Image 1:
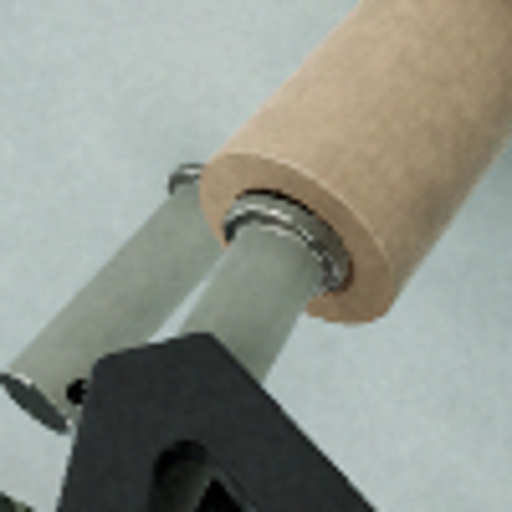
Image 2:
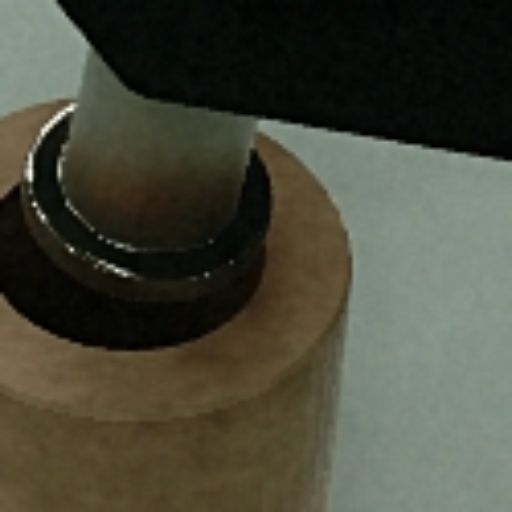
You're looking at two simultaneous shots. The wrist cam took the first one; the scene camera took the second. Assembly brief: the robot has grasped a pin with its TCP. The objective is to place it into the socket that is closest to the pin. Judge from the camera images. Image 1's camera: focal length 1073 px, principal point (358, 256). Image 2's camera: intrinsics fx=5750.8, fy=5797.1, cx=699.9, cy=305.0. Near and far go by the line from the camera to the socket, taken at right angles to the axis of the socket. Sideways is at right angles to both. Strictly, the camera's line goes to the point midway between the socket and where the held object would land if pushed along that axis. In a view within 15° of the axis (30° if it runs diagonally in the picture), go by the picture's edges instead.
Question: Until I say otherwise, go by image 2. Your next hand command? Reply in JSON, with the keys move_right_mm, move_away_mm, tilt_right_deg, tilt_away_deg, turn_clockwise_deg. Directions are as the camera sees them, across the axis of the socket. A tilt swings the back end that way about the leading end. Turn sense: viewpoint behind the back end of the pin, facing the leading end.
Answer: {"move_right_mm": -1.2, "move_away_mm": -2.8, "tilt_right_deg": -7, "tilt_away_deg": 5, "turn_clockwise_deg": 0}
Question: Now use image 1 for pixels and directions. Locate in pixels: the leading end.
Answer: (289, 238)
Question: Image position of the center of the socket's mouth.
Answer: (292, 243)
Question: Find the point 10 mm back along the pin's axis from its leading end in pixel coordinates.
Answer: (256, 296)
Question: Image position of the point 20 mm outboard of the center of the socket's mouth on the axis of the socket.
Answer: (207, 346)
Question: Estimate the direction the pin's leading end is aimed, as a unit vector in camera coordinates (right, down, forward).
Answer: [0.40, -0.76, 0.51]
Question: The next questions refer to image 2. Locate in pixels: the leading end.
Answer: (144, 208)
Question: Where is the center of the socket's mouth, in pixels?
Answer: (125, 249)
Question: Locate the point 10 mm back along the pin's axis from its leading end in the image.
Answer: (166, 118)
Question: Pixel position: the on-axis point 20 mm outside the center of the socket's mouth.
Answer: (137, 43)
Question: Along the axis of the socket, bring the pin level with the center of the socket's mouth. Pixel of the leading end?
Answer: (143, 223)
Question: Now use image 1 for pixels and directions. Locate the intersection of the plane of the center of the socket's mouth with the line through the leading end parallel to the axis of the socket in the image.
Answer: (295, 232)
